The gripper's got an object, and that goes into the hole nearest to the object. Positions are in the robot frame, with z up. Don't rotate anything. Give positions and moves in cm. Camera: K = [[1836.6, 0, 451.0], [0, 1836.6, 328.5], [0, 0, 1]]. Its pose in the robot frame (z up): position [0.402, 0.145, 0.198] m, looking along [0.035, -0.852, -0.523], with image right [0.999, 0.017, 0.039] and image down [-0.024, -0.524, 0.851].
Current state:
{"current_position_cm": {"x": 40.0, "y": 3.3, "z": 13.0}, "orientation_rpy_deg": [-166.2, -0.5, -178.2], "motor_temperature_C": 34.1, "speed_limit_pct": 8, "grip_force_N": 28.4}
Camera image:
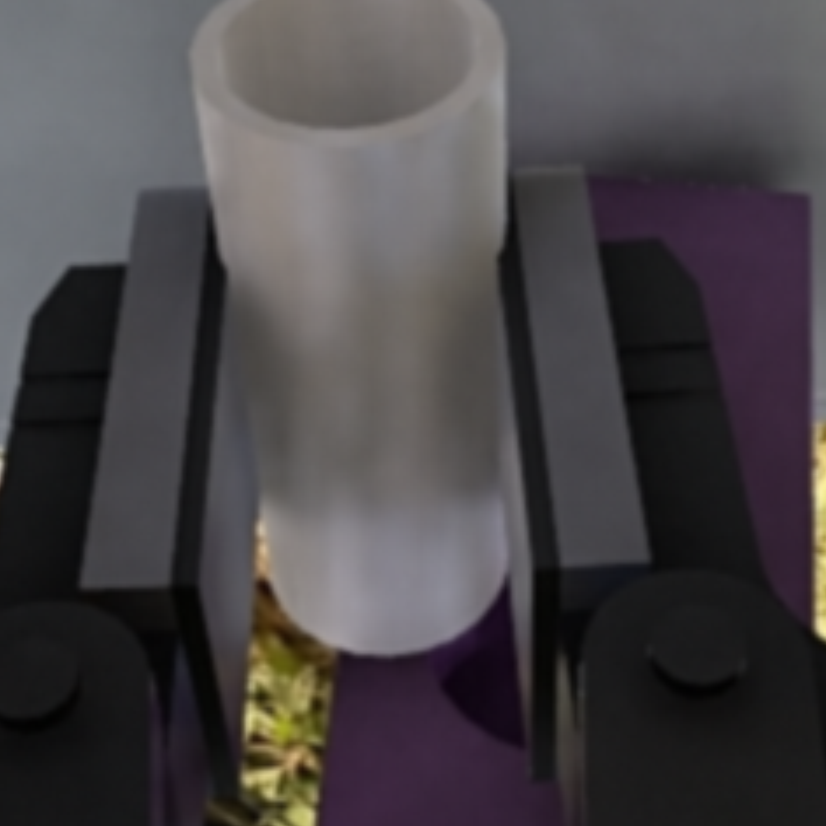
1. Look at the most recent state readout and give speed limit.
8%

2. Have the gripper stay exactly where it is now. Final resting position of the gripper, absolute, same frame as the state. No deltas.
{"x": 40.0, "y": 3.3, "z": 13.0}

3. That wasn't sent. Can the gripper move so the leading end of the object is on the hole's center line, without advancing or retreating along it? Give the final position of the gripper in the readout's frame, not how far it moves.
{"x": 41.4, "y": 3.3, "z": 13.4}
